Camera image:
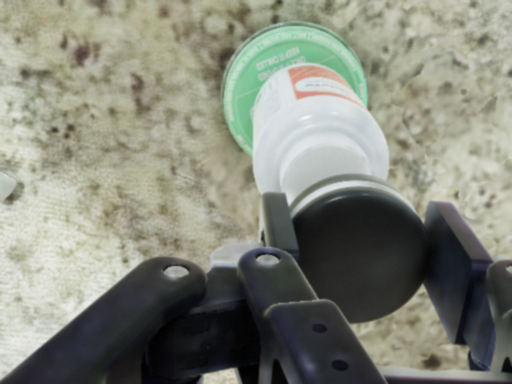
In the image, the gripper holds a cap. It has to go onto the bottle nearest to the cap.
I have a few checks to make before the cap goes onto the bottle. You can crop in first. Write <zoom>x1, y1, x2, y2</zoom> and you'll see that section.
<zoom>200, 90, 490, 380</zoom>
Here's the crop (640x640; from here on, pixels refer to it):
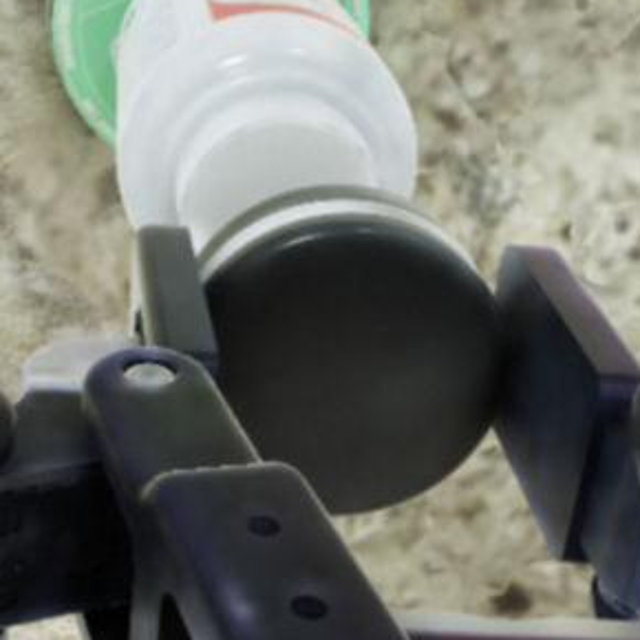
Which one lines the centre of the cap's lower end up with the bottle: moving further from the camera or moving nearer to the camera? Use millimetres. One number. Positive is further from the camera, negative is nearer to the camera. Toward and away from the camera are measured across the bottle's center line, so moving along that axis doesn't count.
-3.0
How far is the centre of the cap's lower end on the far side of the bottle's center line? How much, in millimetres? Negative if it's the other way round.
+3.0
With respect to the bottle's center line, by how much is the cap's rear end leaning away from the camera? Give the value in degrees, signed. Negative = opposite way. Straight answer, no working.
+1.2
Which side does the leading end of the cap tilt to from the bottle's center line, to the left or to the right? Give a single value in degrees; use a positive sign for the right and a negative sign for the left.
+0.6
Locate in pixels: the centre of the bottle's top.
(283, 217)
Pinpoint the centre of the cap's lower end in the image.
(327, 326)
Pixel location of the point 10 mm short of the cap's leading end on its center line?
(338, 363)
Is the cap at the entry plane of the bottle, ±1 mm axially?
No
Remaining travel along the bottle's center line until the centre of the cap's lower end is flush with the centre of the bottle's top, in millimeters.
32.9 mm
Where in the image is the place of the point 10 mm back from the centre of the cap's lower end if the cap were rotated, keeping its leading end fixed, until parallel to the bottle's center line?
(339, 362)
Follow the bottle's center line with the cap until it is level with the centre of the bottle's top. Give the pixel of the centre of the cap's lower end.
(294, 233)
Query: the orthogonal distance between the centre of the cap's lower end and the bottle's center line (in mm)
3.1 mm
